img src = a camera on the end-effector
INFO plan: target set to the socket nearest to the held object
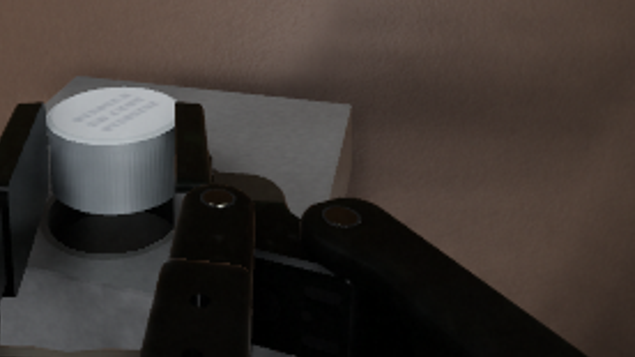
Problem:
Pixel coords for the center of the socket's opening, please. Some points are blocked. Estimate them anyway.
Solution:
[114, 211]
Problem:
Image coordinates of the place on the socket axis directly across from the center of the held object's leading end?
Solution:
[111, 171]
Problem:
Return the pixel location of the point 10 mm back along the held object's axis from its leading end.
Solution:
[116, 135]
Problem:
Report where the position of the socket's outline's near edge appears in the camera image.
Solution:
[117, 253]
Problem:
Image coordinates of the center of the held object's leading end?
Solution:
[118, 177]
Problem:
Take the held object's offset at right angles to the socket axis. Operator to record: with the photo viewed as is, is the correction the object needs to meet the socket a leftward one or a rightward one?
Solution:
Leftward
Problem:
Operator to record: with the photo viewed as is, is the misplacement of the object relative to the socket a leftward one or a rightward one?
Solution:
Rightward
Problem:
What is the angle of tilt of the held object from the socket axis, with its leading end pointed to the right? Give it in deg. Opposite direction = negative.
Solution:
-1
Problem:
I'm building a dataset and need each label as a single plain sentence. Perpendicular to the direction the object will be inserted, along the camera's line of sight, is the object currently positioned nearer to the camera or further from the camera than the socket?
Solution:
It is positioned nearer to the camera.
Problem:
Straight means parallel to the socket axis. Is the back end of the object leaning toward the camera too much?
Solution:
No
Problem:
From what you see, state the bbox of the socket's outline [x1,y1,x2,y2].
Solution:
[47, 175, 180, 254]
